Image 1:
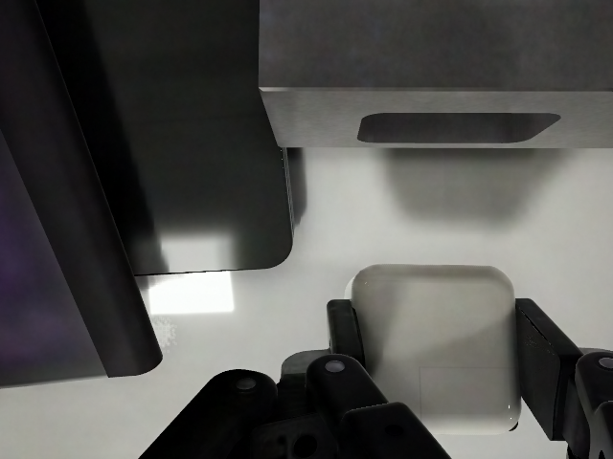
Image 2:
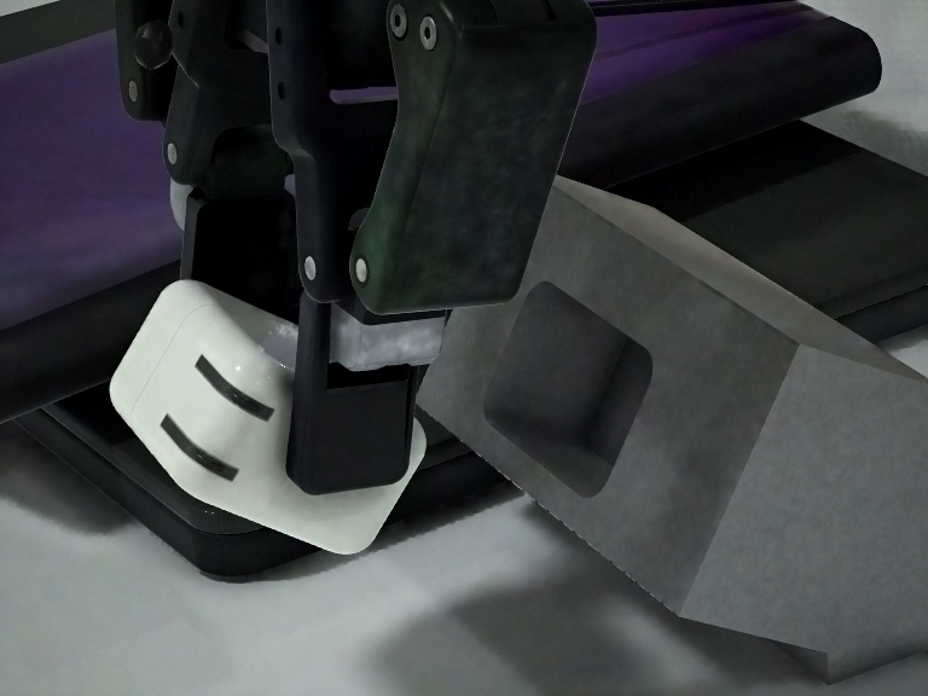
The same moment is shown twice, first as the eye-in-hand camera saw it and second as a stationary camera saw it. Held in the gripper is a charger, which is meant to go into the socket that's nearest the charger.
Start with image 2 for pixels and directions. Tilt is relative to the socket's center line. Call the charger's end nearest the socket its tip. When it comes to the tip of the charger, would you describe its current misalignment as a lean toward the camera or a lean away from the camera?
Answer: Away
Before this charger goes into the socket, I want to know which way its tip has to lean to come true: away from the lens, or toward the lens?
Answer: Toward the lens
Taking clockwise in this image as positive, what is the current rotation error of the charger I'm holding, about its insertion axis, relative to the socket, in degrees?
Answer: +4°
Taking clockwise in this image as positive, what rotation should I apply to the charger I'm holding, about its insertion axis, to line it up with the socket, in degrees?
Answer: -4°
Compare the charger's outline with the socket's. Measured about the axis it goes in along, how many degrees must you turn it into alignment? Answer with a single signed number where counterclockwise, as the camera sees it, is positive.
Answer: +4 degrees
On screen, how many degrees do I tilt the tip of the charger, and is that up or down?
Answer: 7°, up
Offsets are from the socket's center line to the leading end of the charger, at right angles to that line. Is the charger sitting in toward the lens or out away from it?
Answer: out
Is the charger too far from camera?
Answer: Yes
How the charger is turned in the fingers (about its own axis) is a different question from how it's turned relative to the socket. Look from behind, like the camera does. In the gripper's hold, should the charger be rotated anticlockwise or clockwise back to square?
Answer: It should be rotated anticlockwise by 3 degrees.
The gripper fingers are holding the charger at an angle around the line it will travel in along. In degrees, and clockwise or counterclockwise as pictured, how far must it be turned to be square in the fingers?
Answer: 3 degrees, counterclockwise
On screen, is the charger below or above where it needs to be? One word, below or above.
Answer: below
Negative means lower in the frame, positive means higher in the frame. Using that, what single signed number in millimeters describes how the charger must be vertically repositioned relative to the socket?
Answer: +22.8 mm
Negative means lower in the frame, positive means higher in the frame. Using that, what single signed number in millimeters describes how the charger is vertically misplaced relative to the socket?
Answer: -22.8 mm
